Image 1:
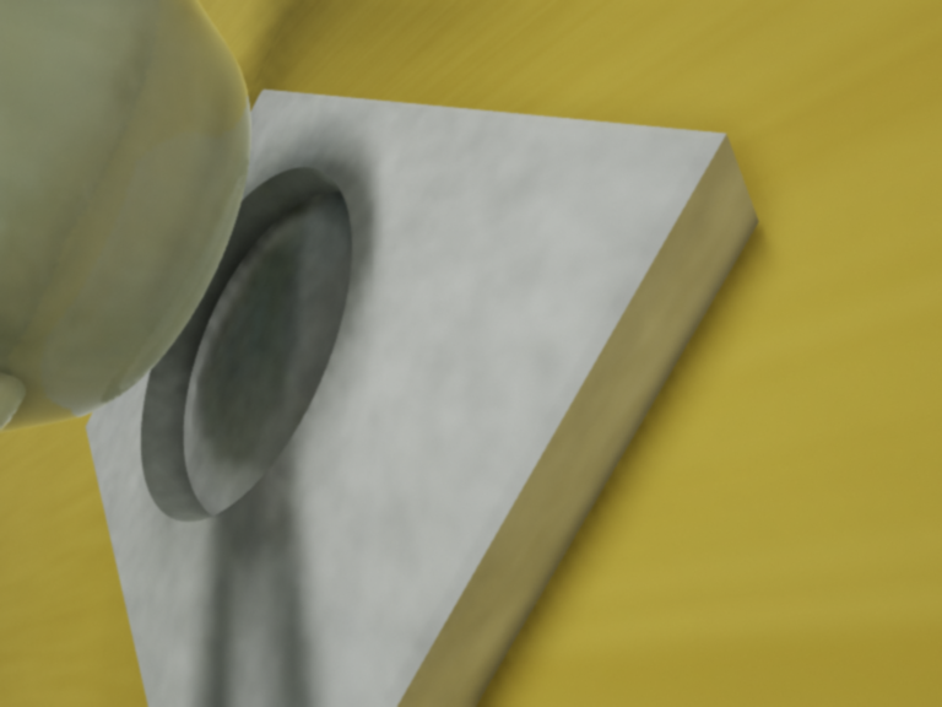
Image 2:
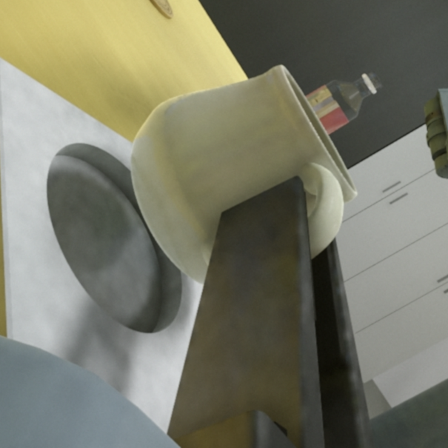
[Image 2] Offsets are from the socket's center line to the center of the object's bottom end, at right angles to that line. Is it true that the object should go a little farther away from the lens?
No

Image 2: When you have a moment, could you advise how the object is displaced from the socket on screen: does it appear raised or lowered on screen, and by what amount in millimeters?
Lowered, 4.4 mm

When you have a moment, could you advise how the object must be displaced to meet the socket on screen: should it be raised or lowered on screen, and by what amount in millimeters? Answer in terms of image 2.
Raised, 4.4 mm

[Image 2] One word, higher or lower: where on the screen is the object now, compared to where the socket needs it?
lower

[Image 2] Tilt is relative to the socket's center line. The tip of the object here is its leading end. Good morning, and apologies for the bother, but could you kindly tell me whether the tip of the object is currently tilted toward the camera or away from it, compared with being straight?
Away
